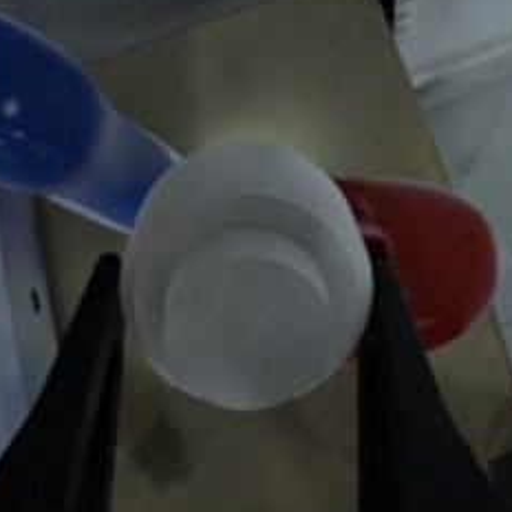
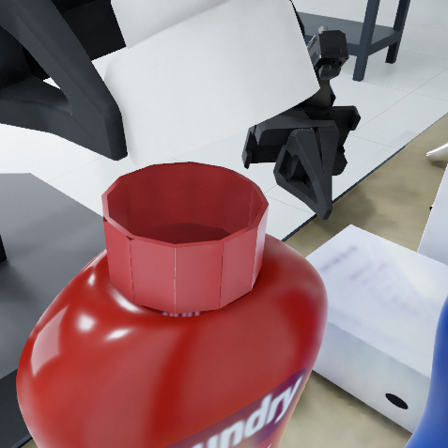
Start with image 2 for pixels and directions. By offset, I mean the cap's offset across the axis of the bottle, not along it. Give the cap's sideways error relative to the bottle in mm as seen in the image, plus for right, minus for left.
+9 mm
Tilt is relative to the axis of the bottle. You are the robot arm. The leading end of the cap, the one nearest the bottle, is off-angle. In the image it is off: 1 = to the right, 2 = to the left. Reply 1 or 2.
1
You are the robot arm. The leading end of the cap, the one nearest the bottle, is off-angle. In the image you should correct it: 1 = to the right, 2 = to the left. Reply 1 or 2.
2
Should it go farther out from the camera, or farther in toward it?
Farther in toward the camera, 6 mm.
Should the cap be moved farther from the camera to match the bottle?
No
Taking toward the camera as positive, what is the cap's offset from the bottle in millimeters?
-6 mm
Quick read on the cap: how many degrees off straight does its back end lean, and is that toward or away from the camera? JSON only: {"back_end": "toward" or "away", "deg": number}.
{"back_end": "away", "deg": 18}
